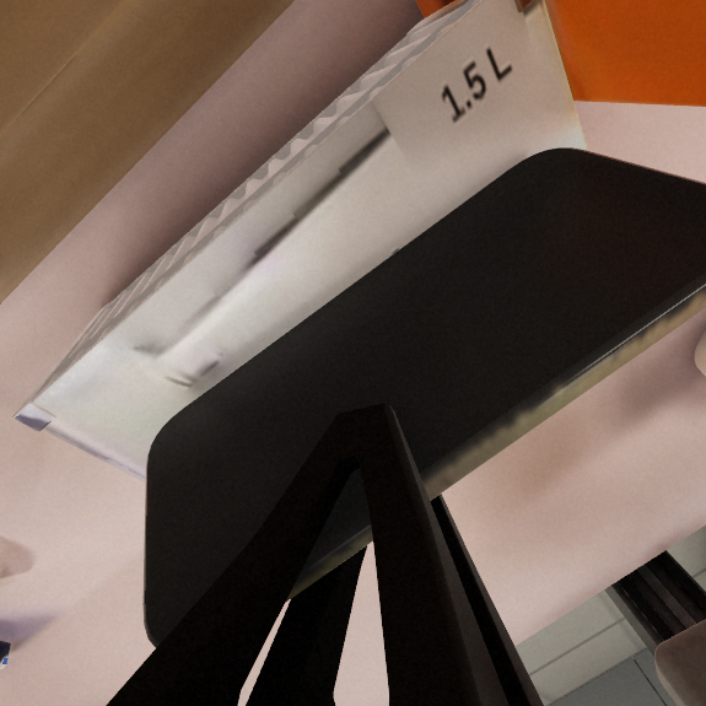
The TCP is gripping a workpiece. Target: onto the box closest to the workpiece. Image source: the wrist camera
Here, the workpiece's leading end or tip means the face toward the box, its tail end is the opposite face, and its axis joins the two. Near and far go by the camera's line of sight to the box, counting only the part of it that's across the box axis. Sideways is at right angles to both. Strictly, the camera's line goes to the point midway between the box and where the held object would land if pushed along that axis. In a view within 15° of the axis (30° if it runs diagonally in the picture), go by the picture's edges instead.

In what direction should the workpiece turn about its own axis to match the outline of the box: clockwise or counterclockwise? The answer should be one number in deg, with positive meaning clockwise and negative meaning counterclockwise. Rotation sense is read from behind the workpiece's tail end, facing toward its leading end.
-4.8
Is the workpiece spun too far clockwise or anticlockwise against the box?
clockwise
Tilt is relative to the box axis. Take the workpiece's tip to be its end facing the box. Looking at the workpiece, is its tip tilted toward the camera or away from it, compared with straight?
toward
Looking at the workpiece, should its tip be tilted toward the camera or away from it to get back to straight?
away
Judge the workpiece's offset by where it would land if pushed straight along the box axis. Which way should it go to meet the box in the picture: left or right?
Left
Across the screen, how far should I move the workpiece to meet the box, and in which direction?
5 mm to the left
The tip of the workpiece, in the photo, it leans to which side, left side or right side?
left
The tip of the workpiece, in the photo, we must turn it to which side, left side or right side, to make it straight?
right
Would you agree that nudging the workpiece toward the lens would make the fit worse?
Yes
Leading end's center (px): (348, 299)
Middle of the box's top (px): (345, 323)
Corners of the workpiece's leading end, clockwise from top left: (168, 416), (522, 156), (527, 183), (190, 430)
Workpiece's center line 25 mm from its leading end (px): (376, 337)
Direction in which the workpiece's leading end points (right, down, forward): [-0.40, -0.60, 0.69]
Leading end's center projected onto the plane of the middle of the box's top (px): (345, 292)
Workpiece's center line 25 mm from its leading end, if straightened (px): (364, 329)
